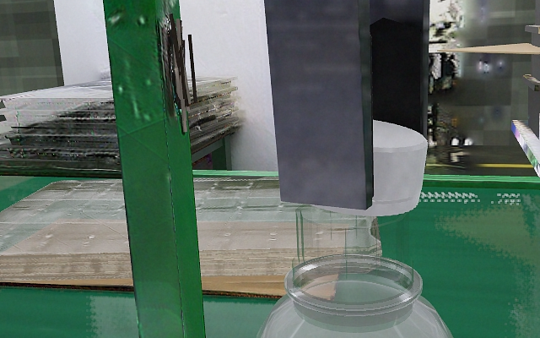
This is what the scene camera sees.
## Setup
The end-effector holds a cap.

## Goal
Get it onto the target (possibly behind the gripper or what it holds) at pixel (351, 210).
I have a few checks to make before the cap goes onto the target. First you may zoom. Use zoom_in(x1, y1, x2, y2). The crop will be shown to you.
zoom_in(230, 60, 470, 300)
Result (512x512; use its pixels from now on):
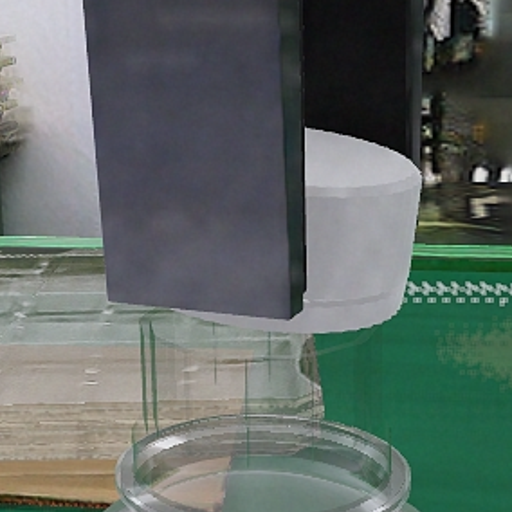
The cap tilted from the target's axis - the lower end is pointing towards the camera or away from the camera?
Away
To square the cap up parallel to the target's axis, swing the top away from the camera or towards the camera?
Away
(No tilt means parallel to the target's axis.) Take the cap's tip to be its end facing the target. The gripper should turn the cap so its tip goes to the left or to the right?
So the tip goes to the right.
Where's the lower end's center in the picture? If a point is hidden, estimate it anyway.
[259, 281]
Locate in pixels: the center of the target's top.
[258, 320]
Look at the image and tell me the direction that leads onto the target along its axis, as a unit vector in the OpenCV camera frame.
[0.05, 0.97, 0.23]
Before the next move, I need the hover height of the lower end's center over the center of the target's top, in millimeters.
5.4 mm
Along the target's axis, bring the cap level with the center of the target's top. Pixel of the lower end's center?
[260, 319]
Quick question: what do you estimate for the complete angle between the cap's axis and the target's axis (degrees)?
8°
